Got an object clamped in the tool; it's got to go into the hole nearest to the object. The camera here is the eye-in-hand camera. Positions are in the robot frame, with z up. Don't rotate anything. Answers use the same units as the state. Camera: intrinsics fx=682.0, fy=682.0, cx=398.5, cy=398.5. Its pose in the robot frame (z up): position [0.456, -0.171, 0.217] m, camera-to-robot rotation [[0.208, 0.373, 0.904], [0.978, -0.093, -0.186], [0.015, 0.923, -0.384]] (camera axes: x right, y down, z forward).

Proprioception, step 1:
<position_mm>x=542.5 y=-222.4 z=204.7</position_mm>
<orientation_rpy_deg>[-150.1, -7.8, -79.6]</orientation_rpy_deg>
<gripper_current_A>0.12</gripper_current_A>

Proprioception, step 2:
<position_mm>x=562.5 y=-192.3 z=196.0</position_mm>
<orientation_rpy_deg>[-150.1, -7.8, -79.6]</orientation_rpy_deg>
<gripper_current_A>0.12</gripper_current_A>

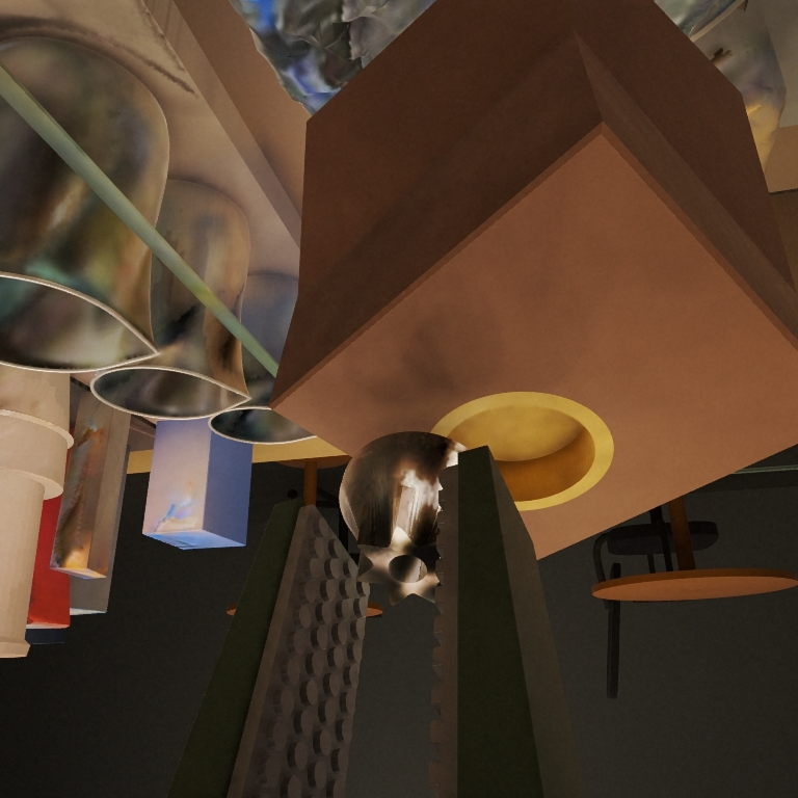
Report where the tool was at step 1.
x=542.5 y=-222.4 z=204.7
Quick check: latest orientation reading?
[-150.1, -7.8, -79.6]
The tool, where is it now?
x=562.5 y=-192.3 z=196.0
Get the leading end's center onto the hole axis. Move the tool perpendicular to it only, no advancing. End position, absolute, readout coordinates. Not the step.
x=569.6 y=-174.8 z=198.8
